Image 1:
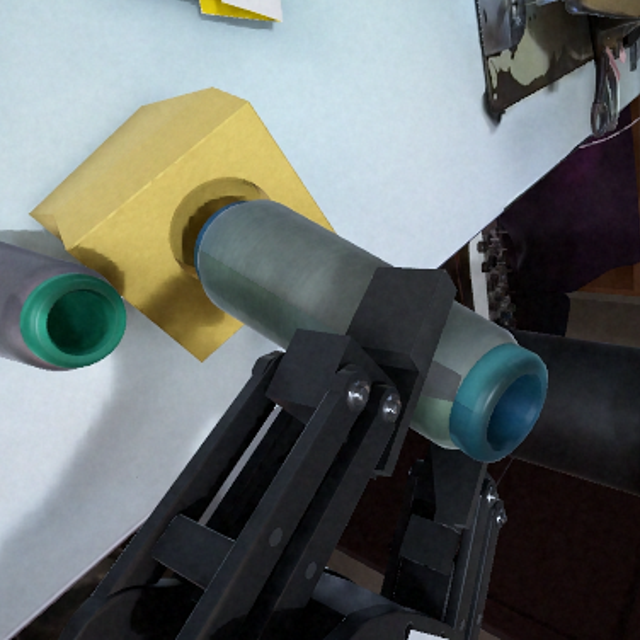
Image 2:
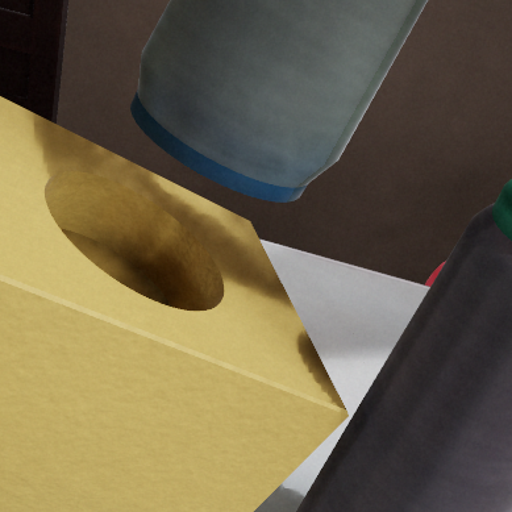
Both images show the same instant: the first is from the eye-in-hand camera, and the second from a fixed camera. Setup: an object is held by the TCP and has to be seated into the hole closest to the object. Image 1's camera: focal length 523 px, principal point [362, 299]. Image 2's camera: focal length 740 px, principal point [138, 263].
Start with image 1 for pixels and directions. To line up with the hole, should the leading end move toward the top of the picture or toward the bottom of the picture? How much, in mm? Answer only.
2.6 mm down

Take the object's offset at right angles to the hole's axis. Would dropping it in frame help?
Yes

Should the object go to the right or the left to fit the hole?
It should go to the right.

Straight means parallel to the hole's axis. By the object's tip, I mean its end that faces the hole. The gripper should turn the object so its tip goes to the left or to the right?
So the tip goes to the right.

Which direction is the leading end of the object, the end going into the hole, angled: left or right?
left

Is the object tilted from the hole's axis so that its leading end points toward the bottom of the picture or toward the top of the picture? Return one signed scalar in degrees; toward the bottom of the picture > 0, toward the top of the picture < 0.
4

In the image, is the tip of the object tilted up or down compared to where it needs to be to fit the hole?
down
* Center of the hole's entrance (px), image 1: [226, 232]
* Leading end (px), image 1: [244, 252]
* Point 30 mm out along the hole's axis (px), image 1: [259, 263]
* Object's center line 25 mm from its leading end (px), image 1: [284, 275]
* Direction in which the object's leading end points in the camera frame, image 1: [-0.62, -0.34, 0.70]
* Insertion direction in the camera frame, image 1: [-0.54, -0.43, 0.73]
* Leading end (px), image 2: [217, 146]
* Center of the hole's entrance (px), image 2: [137, 236]
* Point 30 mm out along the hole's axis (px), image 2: [225, 111]
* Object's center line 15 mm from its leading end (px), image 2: [259, 71]
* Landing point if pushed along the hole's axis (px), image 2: [144, 248]
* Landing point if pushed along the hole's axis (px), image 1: [219, 227]

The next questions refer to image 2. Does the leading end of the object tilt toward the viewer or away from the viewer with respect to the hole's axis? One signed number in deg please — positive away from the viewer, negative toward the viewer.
3

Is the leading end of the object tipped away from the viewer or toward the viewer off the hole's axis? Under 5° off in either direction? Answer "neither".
neither
